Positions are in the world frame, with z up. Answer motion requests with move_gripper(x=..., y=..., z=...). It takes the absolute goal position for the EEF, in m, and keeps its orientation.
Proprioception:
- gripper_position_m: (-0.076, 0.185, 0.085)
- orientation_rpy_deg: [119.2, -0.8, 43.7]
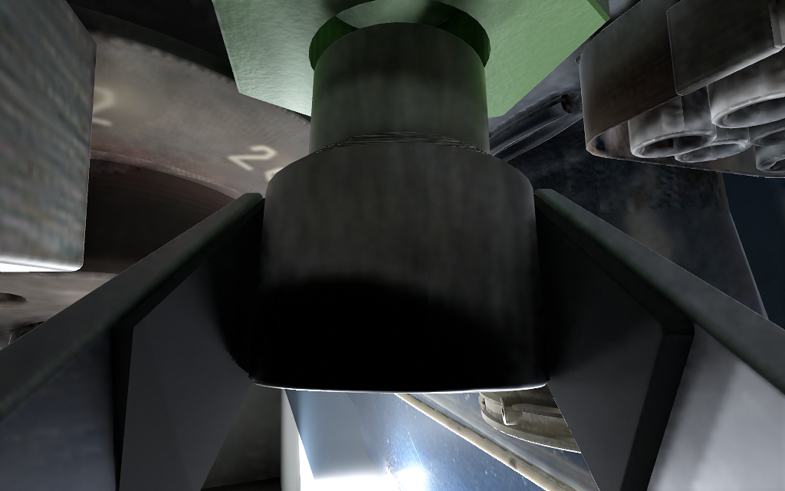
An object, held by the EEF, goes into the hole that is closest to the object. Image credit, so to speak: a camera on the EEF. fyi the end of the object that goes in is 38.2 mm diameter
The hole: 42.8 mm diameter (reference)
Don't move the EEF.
move_gripper(x=-0.076, y=0.185, z=0.085)

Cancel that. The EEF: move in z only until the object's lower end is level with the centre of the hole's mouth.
move_gripper(x=-0.076, y=0.185, z=0.077)
